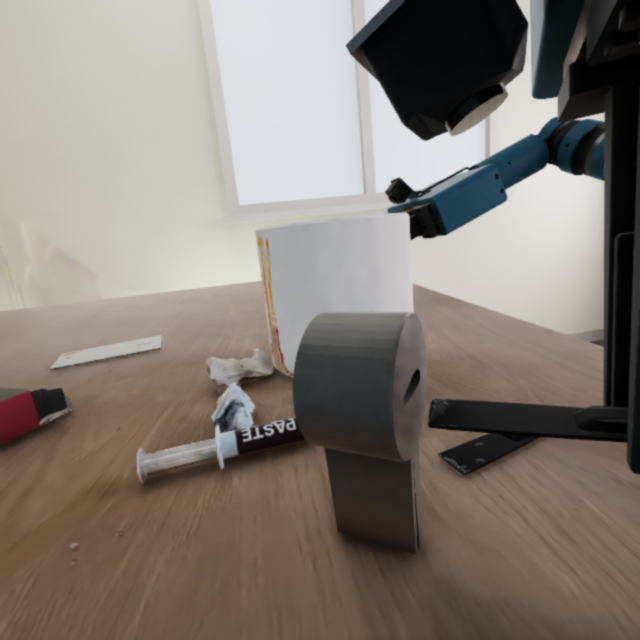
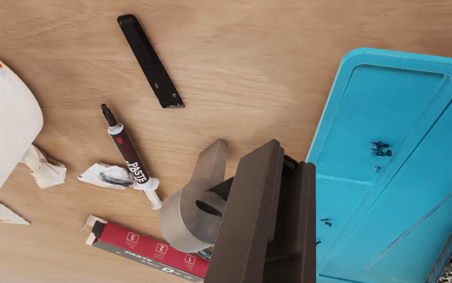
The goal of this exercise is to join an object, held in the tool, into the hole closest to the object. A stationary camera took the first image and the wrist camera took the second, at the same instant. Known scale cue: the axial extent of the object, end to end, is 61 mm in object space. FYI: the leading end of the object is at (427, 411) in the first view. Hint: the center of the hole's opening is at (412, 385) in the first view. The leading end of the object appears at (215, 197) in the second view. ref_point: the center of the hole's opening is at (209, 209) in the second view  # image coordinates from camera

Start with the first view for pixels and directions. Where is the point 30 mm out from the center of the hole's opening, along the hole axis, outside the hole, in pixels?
(549, 397)
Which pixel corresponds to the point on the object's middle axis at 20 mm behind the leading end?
(515, 416)
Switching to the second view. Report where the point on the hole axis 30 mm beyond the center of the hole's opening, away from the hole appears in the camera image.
(242, 192)
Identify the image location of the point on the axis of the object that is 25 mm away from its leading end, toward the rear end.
(242, 184)
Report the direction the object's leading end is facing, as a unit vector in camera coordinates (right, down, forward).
[-0.56, 0.38, 0.74]
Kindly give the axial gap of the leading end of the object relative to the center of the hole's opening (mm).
3.5
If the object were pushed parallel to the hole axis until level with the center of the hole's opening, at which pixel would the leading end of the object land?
(212, 199)
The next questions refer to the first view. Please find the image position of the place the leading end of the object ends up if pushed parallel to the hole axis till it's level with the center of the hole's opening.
(413, 409)
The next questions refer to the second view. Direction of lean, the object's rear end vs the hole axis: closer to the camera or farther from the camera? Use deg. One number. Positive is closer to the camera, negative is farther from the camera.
3
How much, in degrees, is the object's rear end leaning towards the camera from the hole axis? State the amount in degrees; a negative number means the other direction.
3
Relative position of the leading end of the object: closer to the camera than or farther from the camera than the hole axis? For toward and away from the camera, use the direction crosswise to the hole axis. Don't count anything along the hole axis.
farther
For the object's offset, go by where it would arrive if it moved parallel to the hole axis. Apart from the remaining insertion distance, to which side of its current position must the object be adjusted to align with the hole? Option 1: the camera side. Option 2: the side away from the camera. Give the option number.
1
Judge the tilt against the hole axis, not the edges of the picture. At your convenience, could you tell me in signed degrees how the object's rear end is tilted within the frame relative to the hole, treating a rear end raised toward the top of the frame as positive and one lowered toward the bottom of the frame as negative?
-3°
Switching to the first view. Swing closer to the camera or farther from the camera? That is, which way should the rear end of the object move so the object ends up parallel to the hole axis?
farther
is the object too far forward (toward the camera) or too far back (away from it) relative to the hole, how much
too far back, 2.6 mm
